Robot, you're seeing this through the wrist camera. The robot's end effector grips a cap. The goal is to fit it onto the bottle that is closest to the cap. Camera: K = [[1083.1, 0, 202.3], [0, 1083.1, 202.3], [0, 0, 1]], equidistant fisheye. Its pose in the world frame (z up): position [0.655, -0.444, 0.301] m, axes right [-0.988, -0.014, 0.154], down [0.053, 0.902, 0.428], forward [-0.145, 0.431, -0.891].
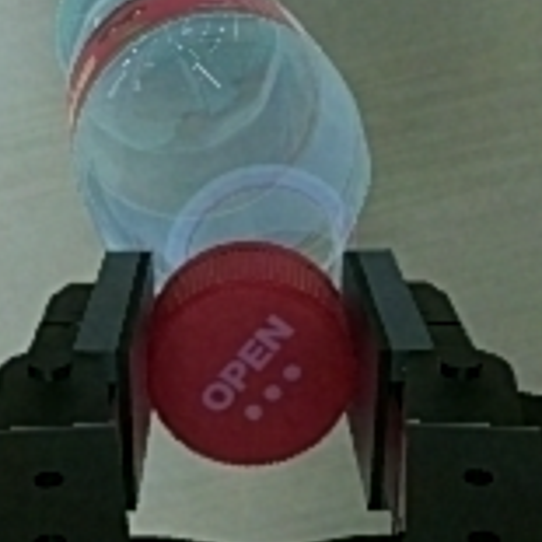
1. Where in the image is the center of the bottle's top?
(262, 257)
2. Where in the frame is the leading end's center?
(248, 334)
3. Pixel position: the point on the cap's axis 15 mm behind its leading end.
(250, 380)
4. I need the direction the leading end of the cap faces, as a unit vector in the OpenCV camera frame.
[0.02, -0.29, 0.96]
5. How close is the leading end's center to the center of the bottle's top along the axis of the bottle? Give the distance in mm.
22.7 mm
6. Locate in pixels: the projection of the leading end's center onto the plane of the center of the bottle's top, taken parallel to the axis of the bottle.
(222, 260)
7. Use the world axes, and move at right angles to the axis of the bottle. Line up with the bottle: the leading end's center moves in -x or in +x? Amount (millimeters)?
-x, 6.8 mm
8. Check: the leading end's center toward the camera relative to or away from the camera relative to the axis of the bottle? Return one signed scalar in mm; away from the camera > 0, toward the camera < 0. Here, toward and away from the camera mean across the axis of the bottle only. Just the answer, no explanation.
-2.3
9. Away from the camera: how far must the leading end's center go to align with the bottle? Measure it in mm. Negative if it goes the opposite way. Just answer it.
2.3
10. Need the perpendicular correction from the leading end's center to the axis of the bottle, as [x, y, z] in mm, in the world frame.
[-6.8, -0.1, 0.0]
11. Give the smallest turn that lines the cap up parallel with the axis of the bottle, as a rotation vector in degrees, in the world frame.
[-8, -10, 0]
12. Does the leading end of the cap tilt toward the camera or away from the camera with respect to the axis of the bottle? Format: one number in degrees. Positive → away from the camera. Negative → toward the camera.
12
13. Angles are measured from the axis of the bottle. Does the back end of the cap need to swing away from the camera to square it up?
Yes
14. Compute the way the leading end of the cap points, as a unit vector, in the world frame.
[-0.18, 0.15, -0.97]
